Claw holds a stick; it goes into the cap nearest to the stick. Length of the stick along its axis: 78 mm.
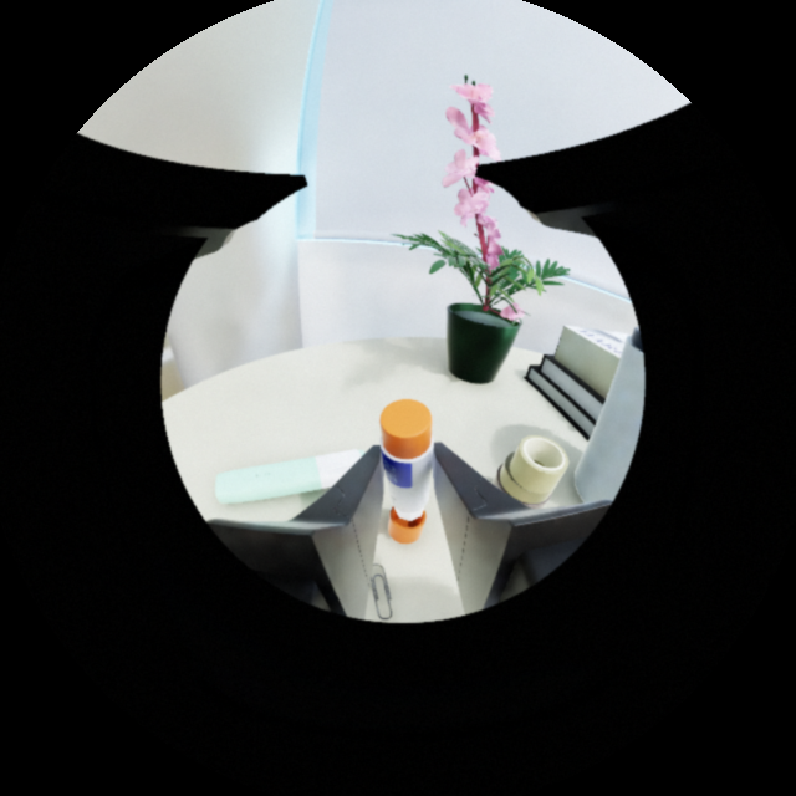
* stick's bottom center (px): (409, 507)
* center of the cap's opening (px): (408, 514)
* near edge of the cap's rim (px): (405, 527)
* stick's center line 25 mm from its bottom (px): (408, 487)
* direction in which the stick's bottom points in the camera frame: [0.05, 0.71, 0.71]
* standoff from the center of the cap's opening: 8.0 mm
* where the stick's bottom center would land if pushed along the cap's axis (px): (408, 515)
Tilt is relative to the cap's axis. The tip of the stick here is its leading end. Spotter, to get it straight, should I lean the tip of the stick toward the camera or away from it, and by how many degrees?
Toward the camera, 13°
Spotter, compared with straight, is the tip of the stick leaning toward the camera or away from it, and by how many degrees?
Away from the camera, 13°
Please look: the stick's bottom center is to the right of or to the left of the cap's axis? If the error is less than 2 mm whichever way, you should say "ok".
ok
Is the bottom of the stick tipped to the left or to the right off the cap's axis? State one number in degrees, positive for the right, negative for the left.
5
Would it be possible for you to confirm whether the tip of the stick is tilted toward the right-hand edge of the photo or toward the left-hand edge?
It is tilted toward the right-hand edge.
